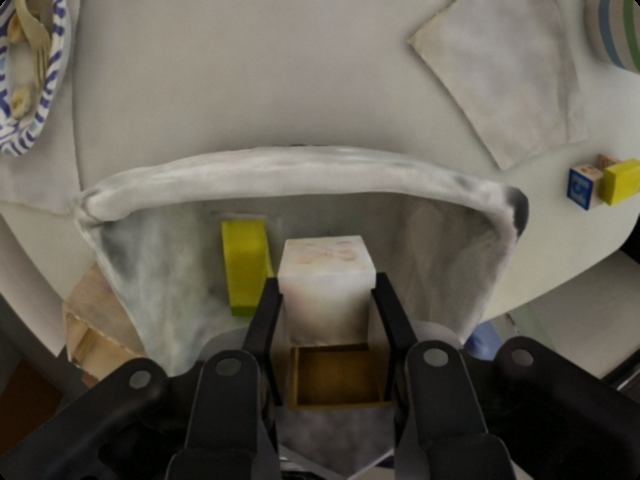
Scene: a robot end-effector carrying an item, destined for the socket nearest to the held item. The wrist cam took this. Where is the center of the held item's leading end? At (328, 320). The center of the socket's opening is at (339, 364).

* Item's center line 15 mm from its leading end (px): (326, 287)
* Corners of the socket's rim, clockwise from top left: (296, 330), (376, 328), (391, 400), (293, 405)
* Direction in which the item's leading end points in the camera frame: [0.05, 0.93, 0.37]
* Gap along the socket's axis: 12 mm
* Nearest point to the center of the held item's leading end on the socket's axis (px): (341, 346)
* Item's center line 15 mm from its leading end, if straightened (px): (329, 292)
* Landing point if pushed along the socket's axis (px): (327, 339)

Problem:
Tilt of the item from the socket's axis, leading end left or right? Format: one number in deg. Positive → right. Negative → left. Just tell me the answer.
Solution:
4

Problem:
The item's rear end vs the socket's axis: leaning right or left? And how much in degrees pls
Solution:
4° left

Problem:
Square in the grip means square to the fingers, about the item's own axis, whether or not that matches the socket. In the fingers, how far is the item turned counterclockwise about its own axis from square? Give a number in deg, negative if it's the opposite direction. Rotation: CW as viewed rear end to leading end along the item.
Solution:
0

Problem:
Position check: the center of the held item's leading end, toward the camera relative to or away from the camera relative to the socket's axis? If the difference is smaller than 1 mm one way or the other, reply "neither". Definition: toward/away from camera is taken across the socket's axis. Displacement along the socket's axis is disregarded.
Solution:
Away

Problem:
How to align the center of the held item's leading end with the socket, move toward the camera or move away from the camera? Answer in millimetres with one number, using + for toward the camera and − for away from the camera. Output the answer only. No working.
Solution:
12

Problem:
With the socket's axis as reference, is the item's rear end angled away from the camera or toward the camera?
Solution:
Away

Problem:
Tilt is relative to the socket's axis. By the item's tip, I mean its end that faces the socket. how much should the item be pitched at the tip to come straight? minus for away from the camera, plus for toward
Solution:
-11°
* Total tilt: 11°
